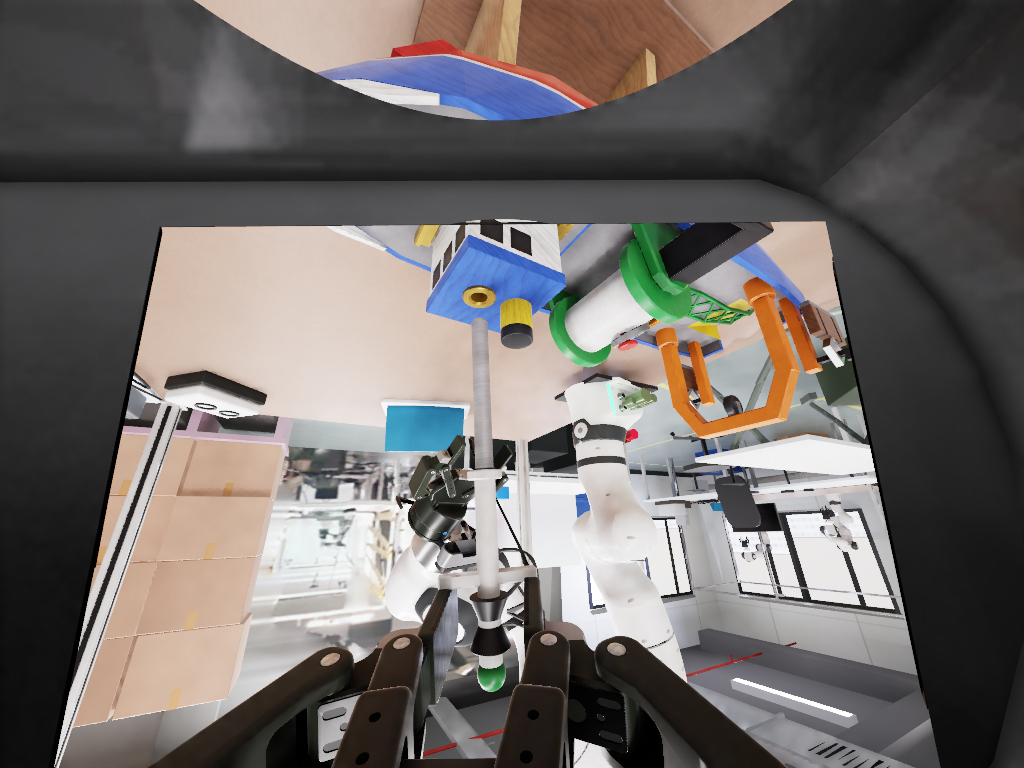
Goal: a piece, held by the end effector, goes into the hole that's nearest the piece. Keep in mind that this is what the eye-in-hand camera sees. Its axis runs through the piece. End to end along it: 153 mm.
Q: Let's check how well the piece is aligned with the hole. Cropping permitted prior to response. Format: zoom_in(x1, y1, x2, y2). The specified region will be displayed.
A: zoom_in(430, 270, 550, 390)
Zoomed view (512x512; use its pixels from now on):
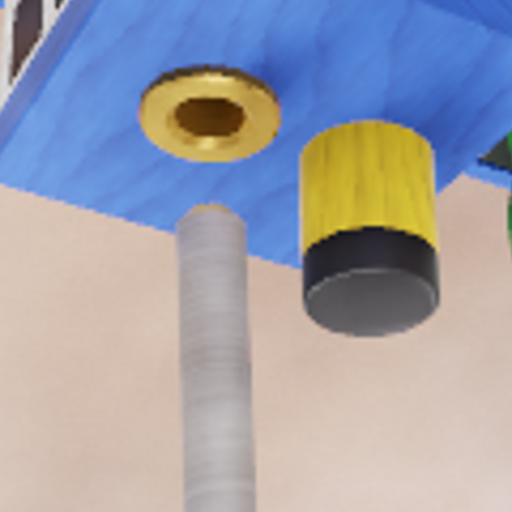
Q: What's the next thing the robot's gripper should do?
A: Tilt the piece's rear end 2.3° left and 7.1° to the near side, pivoting on its leading end. Shift the piece 1.5 mm to the far side. Then slide it straight in.
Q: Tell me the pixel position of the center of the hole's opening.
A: (209, 123)
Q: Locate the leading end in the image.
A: (210, 211)
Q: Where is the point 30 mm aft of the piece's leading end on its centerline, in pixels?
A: (218, 461)
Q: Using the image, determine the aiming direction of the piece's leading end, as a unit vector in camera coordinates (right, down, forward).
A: [-0.06, -0.96, 0.26]
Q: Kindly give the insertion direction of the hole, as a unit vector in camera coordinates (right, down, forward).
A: [-0.03, -0.92, 0.38]
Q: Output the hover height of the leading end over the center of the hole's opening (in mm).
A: 13.3 mm
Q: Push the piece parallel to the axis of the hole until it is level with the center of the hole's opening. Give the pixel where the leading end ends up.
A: (211, 115)
